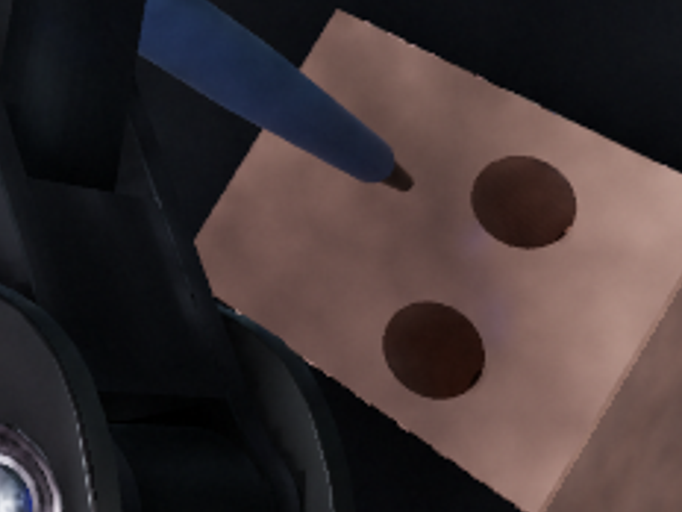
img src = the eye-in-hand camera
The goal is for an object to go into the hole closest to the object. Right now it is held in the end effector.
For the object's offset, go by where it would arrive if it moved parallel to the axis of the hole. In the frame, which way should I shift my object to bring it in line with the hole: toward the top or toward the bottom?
top
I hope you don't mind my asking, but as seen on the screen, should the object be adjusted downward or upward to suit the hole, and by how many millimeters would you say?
Upward, 5.6 mm
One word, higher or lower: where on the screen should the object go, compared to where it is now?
higher
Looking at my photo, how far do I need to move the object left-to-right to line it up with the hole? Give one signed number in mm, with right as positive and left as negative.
+5.6 mm
